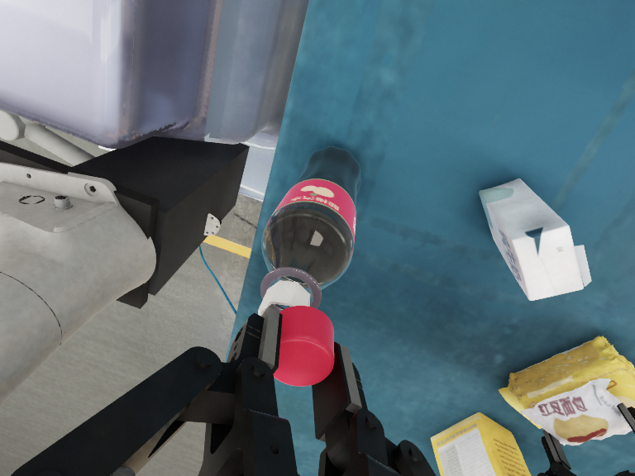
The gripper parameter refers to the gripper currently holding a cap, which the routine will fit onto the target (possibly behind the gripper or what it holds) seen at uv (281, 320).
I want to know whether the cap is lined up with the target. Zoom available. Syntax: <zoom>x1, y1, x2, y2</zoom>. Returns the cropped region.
<zoom>210, 250, 360, 400</zoom>
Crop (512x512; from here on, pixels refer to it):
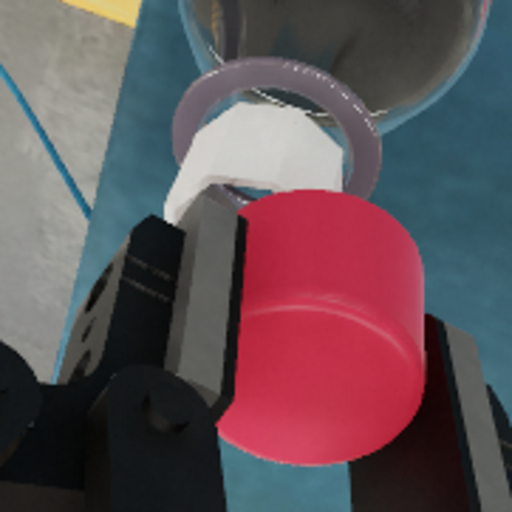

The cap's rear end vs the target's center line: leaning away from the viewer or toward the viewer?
Toward

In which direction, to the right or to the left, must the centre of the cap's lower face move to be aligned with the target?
Left

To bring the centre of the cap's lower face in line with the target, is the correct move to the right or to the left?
Left

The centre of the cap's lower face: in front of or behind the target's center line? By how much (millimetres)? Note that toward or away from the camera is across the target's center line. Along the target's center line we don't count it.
In front, 4 mm

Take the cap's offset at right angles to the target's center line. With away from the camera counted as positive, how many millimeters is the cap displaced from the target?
-4 mm

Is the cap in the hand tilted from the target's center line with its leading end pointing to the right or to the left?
Left

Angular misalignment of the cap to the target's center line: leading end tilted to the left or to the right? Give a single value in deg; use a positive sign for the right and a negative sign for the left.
-7
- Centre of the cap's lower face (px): (314, 275)
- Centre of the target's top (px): (243, 241)
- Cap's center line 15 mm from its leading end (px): (306, 357)
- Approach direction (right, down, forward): [0.15, -0.47, 0.87]
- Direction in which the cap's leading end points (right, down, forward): [0.03, -0.47, 0.88]

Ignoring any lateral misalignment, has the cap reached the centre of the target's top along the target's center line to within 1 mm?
No
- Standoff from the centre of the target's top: 6 mm
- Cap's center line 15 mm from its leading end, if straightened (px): (292, 357)
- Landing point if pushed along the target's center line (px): (322, 246)
